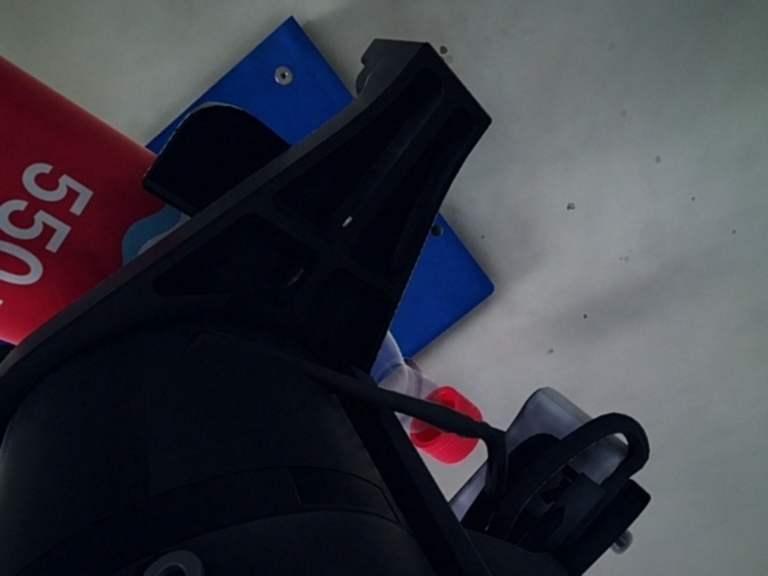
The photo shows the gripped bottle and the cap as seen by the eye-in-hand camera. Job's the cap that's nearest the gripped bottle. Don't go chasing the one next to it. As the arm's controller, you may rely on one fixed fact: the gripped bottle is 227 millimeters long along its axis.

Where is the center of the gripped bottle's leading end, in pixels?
(419, 404)
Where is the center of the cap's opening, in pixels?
(433, 416)
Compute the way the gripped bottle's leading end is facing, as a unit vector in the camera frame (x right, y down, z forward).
[0.69, 0.46, 0.56]
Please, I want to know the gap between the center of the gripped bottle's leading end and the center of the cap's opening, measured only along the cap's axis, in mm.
10.7 mm
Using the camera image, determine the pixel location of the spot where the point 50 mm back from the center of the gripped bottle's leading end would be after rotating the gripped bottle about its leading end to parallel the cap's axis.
(334, 343)
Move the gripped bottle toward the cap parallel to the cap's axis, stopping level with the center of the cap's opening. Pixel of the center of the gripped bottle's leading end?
(435, 416)
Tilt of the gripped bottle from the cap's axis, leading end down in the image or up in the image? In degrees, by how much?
up, 7°
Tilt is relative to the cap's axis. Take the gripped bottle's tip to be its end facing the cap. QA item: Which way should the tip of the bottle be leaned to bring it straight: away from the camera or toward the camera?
The tip should be leaned 14° toward the camera.
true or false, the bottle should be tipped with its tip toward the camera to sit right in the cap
true
